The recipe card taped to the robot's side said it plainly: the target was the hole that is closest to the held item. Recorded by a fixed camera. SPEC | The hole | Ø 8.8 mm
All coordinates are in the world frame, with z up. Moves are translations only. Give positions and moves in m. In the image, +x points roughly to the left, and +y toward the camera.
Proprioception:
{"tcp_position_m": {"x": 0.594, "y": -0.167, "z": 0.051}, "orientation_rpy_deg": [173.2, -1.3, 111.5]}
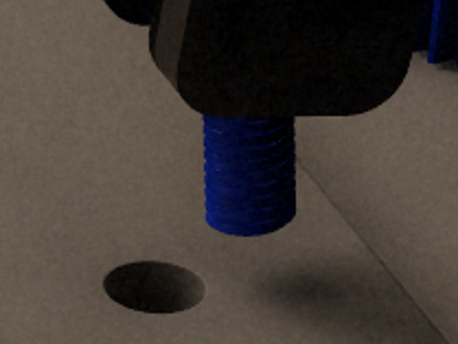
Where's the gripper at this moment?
{"x": 0.594, "y": -0.167, "z": 0.051}
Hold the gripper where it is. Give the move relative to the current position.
{"x": 0.000, "y": 0.000, "z": 0.000}
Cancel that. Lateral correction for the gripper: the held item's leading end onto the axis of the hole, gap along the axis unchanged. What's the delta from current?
{"x": 0.008, "y": 0.003, "z": 0.000}
